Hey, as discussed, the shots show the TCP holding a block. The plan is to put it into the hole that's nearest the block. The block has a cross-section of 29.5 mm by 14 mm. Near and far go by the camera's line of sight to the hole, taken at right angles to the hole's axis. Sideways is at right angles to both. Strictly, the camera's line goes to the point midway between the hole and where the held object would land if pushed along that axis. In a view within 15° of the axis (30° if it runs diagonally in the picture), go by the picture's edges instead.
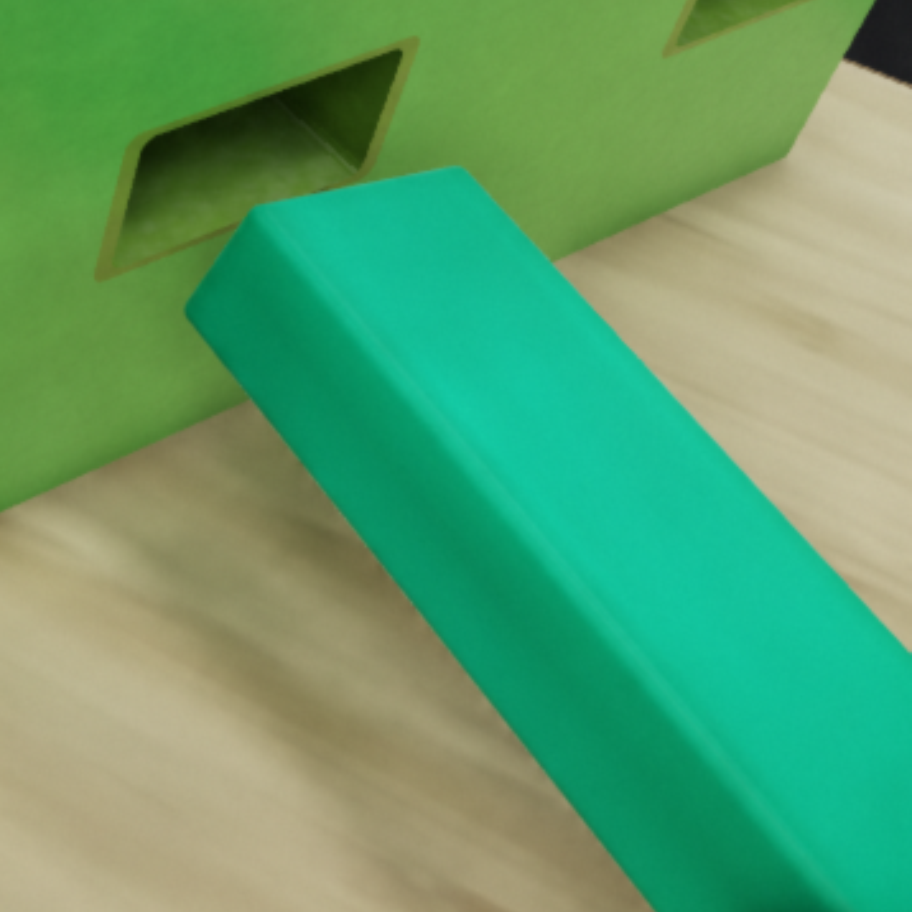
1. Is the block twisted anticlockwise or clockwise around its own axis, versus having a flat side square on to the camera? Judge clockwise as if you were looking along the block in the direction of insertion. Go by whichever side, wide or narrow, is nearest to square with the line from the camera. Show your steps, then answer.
Across its leading end, its midline runs from (283, 285) to (361, 177)
Square to the camera, that would run from (261, 282) to (383, 182)
So it's rolled about 35° anticlockwise
Final answer: Anticlockwise
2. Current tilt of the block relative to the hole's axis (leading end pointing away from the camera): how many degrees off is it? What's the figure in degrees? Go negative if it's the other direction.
-5
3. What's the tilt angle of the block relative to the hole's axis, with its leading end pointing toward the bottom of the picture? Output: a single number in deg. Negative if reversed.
-6
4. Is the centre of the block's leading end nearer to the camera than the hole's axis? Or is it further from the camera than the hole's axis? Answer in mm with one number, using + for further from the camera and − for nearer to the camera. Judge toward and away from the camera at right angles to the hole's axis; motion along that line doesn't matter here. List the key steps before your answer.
Leading end at (321, 232), hole at (259, 157)
Gap along the axis ≈ 9.1 mm
Pushed straight in, it lands at (257, 172)
Its miss has a component of 8.6 px further from the camera
Scale that way ≈ 5.32 px/mm
Offset = 8.6 / 5.32 = 1.6 mm
Final answer: 1.6
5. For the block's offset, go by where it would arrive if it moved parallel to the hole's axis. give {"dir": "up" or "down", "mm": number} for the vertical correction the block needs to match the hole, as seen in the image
{"dir": "up", "mm": 1.1}
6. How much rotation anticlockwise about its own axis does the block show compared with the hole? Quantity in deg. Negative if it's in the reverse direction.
-13
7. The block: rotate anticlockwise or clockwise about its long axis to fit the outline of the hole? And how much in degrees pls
Anticlockwise, 13°
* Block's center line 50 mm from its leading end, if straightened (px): (752, 638)
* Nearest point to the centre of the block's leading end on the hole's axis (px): (324, 218)
